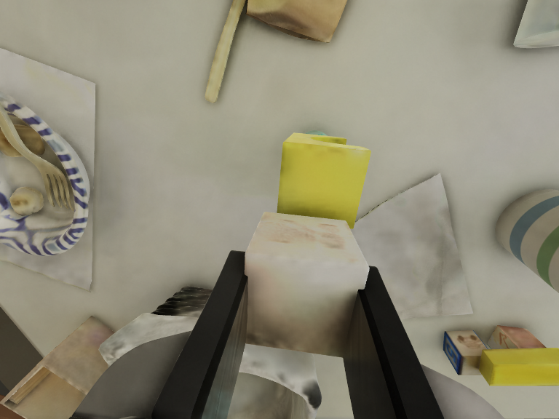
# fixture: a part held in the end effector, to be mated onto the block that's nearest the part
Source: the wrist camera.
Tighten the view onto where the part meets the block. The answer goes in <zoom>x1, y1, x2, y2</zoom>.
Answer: <zoom>180, 50, 440, 310</zoom>
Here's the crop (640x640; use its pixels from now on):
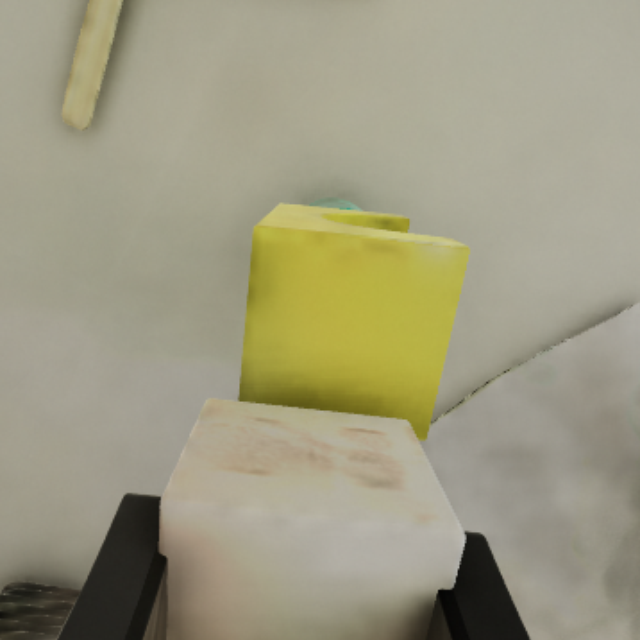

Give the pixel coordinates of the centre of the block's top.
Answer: (344, 339)

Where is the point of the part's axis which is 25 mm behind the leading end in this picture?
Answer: (294, 616)

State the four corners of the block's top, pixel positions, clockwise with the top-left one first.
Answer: (252, 223), (472, 245), (426, 443), (235, 419)

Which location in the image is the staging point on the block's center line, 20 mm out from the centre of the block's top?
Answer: (353, 388)

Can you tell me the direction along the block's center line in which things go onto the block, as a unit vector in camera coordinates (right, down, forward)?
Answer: [0.11, -0.36, 0.92]

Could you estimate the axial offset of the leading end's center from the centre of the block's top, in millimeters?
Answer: 7.7 mm

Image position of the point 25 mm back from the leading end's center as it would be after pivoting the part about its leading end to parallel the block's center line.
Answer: (288, 623)

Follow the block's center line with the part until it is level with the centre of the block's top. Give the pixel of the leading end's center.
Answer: (296, 470)

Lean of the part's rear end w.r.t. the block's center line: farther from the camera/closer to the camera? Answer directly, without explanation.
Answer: Closer

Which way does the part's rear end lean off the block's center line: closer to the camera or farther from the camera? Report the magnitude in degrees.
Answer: Closer, 2 degrees

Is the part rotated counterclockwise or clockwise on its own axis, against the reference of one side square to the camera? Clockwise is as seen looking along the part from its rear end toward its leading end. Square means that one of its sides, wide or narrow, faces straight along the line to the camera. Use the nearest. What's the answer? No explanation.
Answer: Clockwise

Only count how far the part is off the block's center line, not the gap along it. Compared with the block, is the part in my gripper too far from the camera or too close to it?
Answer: It's too far from the camera.

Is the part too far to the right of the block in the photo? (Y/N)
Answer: N

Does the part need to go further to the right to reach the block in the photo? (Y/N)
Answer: Y

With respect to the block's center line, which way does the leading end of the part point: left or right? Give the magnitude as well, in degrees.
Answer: Left, 2 degrees

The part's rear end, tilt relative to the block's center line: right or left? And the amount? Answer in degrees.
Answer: Right, 2 degrees
